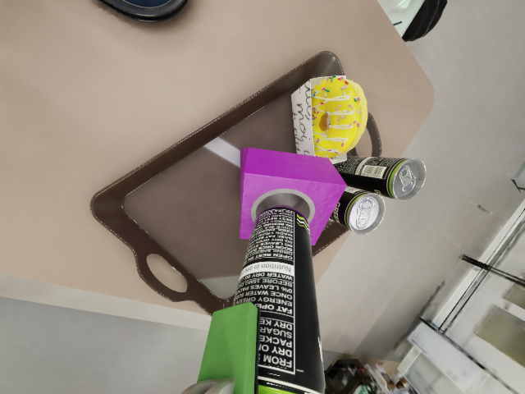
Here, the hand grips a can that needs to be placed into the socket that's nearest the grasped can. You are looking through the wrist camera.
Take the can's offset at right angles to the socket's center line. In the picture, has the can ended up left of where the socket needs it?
Yes

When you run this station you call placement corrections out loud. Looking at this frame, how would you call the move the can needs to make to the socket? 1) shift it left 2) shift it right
2

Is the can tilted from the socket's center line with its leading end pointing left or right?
Right

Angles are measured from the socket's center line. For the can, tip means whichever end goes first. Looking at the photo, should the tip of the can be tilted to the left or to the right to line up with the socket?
To the left.

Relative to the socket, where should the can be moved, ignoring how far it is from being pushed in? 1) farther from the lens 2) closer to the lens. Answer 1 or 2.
2

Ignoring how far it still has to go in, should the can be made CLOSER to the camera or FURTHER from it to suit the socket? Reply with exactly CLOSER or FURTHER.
CLOSER

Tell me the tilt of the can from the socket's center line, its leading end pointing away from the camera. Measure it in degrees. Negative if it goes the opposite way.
3

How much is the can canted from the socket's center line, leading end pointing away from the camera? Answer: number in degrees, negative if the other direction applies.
3

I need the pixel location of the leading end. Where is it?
(281, 220)

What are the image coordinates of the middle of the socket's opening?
(282, 214)

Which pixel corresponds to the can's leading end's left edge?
(260, 220)

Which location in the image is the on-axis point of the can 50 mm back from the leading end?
(277, 266)

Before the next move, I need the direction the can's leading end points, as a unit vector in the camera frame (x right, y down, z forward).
[0.15, -0.60, 0.79]

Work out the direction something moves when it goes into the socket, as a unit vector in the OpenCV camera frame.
[0.02, -0.62, 0.78]

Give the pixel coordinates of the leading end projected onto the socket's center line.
(283, 218)

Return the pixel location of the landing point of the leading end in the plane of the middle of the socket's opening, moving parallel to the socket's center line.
(281, 216)
